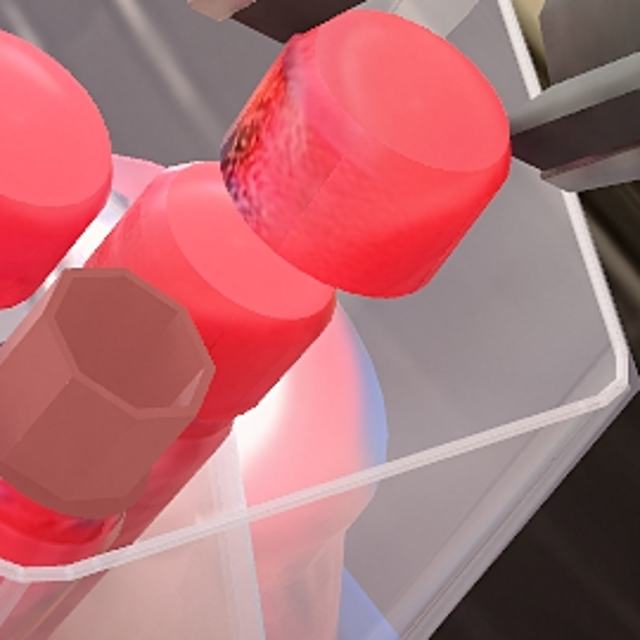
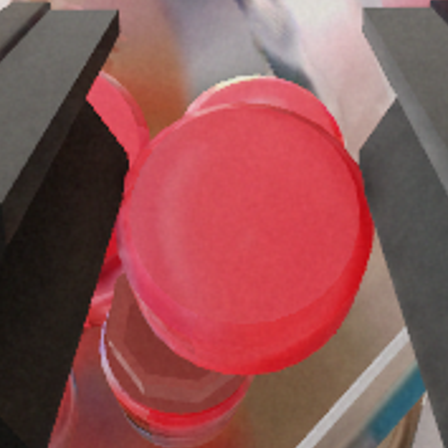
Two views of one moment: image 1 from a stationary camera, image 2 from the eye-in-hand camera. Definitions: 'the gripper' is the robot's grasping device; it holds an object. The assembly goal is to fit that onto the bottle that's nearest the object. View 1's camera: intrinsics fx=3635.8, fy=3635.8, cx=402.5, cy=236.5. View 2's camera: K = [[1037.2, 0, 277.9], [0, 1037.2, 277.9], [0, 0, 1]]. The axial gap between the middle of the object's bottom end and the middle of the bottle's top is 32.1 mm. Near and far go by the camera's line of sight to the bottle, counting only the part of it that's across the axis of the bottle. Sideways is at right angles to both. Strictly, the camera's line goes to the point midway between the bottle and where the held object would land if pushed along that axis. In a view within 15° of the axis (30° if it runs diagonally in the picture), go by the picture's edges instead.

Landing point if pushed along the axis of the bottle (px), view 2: (232, 313)
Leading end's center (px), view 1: (330, 205)
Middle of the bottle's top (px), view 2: (181, 316)
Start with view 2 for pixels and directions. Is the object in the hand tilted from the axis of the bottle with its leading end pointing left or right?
Right
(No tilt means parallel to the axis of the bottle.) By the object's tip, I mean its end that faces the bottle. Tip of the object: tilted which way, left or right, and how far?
4° to the right
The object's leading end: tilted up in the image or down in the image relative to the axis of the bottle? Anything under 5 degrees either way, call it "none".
none
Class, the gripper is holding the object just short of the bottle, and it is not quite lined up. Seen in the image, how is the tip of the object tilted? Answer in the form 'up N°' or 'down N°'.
down 2°
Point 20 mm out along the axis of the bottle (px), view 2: (182, 288)
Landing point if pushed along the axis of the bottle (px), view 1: (187, 368)
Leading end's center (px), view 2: (245, 263)
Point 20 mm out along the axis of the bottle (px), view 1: (216, 240)
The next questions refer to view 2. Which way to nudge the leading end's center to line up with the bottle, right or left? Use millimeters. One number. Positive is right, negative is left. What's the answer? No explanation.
-7.9
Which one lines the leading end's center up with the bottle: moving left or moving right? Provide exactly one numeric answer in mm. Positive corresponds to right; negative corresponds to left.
-7.9
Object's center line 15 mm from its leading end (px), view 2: (245, 225)
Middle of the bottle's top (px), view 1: (130, 341)
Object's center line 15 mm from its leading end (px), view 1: (393, 116)
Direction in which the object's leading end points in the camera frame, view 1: [-0.49, 0.66, 0.57]
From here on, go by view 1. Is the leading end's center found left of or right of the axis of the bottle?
Right
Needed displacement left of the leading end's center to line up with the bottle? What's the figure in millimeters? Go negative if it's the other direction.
7.3
